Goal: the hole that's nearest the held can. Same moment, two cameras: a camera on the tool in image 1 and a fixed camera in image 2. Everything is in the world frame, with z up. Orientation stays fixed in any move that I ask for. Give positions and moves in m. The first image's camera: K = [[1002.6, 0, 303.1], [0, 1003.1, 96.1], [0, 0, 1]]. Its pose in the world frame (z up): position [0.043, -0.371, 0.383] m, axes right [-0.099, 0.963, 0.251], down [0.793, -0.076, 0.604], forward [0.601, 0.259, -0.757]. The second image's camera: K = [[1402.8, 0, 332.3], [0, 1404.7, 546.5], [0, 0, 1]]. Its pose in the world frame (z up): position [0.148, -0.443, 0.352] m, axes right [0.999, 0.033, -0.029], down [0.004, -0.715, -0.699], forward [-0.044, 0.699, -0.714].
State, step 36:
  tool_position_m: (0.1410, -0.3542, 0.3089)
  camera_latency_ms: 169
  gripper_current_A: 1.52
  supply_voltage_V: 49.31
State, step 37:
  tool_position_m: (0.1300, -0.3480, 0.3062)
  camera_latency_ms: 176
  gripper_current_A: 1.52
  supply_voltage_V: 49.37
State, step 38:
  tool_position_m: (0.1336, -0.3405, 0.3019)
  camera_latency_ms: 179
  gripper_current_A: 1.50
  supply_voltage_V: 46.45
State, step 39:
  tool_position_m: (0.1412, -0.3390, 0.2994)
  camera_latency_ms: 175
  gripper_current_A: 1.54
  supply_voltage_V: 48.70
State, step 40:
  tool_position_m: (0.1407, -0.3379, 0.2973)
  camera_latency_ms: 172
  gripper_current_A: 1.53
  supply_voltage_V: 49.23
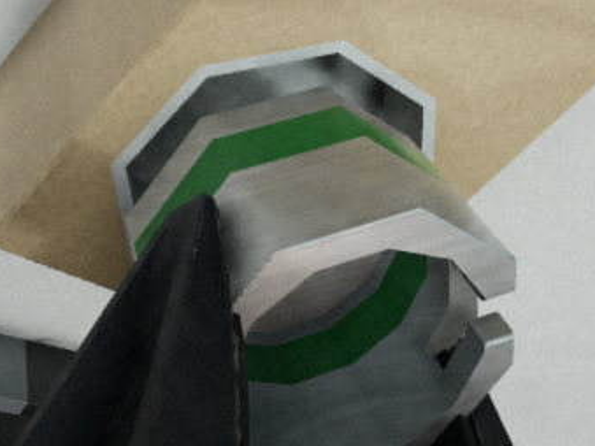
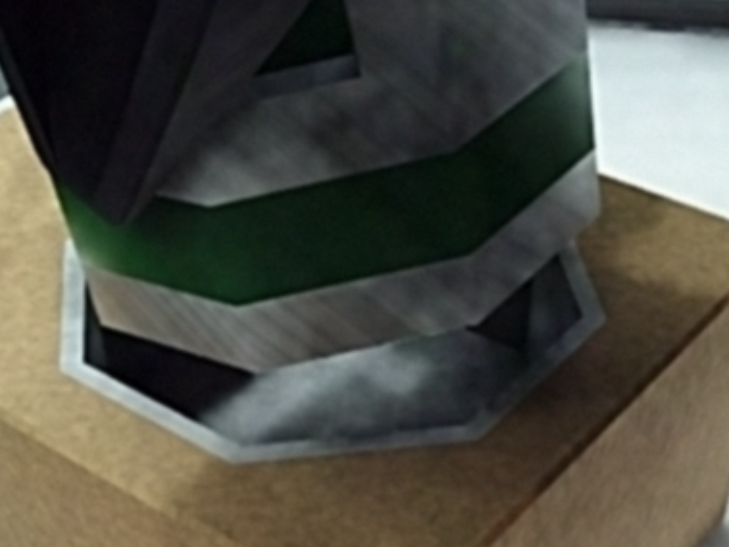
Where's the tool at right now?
(0.1407, -0.3379, 0.2973)

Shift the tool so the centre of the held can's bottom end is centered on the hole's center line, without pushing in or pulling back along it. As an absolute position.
(0.1391, -0.3358, 0.2973)

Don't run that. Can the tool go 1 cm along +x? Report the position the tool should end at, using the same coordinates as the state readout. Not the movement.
(0.1507, -0.3379, 0.2973)

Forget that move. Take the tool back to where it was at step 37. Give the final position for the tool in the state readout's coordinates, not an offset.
(0.1300, -0.3480, 0.3062)
